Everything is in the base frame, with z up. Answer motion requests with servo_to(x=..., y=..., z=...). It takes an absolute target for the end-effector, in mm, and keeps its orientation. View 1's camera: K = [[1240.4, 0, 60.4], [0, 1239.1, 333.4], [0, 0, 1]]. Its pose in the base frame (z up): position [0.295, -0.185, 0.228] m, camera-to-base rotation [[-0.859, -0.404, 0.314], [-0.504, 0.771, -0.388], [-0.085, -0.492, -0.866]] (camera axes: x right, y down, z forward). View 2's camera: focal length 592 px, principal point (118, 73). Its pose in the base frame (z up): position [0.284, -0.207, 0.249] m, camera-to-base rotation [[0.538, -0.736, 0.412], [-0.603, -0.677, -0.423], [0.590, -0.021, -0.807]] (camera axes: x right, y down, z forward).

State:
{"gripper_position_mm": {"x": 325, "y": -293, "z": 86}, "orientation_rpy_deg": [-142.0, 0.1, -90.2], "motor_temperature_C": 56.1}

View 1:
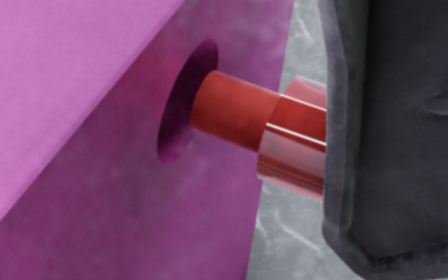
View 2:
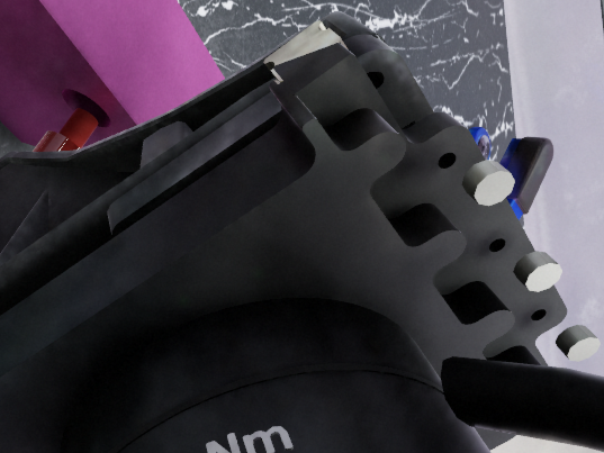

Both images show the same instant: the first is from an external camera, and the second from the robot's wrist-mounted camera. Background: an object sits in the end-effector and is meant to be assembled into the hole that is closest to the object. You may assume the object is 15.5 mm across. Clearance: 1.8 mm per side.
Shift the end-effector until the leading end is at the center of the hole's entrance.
servo_to(x=326, y=-290, z=88)

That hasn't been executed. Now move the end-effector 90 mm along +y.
servo_to(x=325, y=-203, z=86)

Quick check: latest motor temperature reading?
56.1 C
